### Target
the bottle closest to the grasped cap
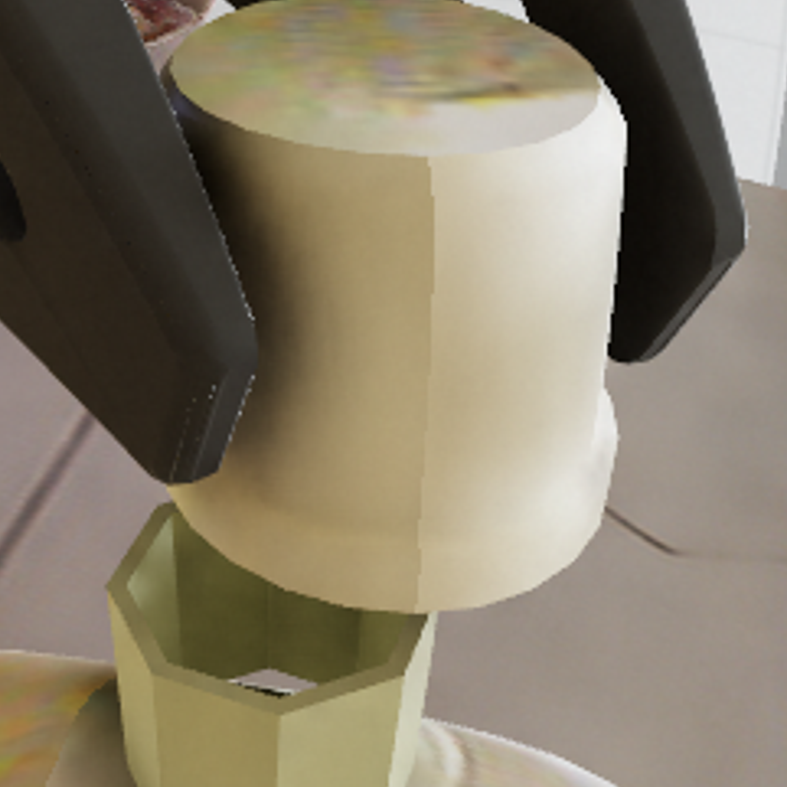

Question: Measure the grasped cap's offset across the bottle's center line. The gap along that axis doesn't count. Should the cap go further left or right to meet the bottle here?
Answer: left

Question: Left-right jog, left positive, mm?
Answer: 7.4 mm
